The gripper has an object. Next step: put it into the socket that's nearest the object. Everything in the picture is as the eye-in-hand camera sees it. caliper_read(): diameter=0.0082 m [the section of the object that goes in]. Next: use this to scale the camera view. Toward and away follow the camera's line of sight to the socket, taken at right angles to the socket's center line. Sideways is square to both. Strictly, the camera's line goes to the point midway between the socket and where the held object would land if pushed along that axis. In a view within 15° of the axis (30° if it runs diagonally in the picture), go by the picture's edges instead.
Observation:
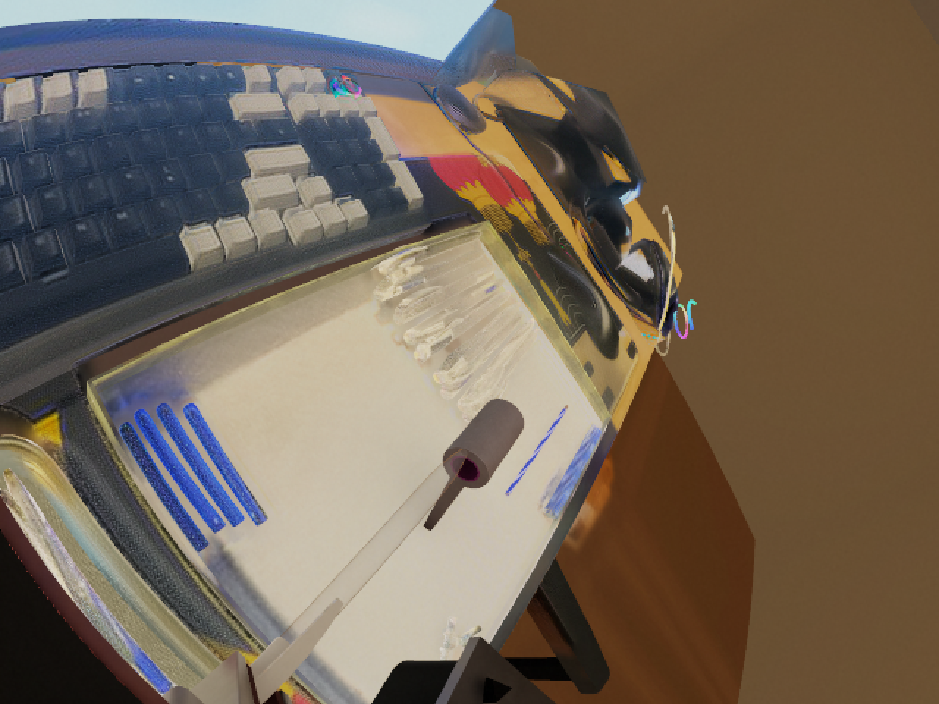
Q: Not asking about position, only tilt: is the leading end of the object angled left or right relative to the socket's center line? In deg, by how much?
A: right, 1 deg
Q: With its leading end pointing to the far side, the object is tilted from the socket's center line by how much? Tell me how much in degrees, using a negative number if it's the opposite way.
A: -6
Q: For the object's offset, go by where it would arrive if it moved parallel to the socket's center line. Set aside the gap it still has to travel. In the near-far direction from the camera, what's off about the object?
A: It's too near the camera.
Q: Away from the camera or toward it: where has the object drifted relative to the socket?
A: Toward it
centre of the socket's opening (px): (465, 468)
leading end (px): (463, 452)
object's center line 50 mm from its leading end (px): (388, 539)
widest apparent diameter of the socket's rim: 28 px
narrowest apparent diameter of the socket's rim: 18 px
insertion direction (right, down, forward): [0.45, -0.42, 0.79]
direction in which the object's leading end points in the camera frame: [0.51, -0.47, 0.72]
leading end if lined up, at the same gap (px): (462, 471)
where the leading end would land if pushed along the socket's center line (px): (466, 449)
